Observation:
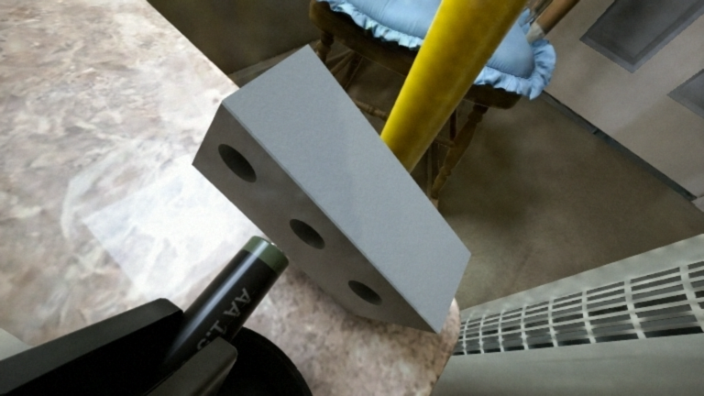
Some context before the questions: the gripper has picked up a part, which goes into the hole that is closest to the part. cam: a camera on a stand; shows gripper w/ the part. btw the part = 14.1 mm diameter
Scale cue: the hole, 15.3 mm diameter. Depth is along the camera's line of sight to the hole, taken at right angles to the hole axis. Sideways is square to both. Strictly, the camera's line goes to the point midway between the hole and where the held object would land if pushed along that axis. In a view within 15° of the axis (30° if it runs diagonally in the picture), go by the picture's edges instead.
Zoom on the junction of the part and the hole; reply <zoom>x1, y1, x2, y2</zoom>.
<zoom>50, 110, 330, 390</zoom>
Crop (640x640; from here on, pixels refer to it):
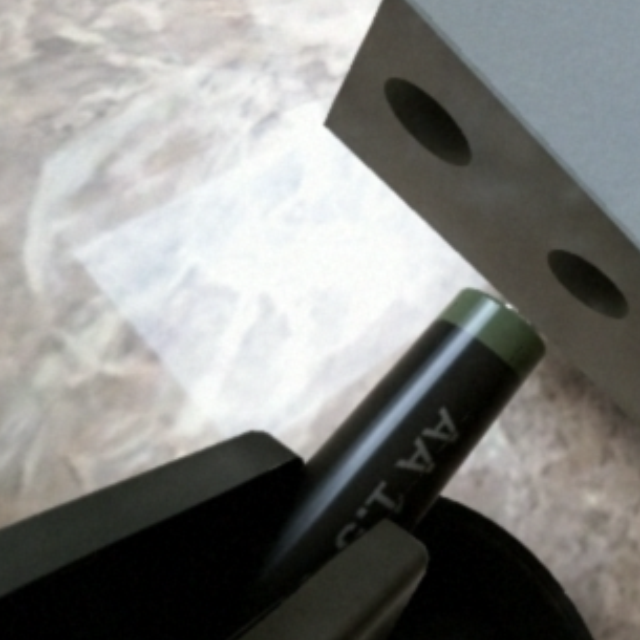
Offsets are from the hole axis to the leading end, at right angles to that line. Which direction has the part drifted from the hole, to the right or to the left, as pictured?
It has drifted to the left.
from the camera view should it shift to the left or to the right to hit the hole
to the right
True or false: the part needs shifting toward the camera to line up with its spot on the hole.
False
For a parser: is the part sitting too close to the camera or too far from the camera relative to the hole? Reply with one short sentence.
It is too close to the camera.
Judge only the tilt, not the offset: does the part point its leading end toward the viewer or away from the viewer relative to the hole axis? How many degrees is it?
1° toward
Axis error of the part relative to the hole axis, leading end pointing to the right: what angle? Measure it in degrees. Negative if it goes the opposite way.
-2
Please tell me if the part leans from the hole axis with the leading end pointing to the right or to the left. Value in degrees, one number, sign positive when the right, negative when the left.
-2
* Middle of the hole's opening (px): (587, 285)
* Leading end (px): (511, 313)
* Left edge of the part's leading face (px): (469, 281)
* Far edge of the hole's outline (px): (575, 297)
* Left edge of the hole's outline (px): (548, 252)
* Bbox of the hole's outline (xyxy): [547, 249, 628, 318]
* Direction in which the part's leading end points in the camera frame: [0.51, -0.70, 0.51]
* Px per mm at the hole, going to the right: 6.6
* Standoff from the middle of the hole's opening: 1.2 cm
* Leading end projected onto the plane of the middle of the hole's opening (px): (567, 249)
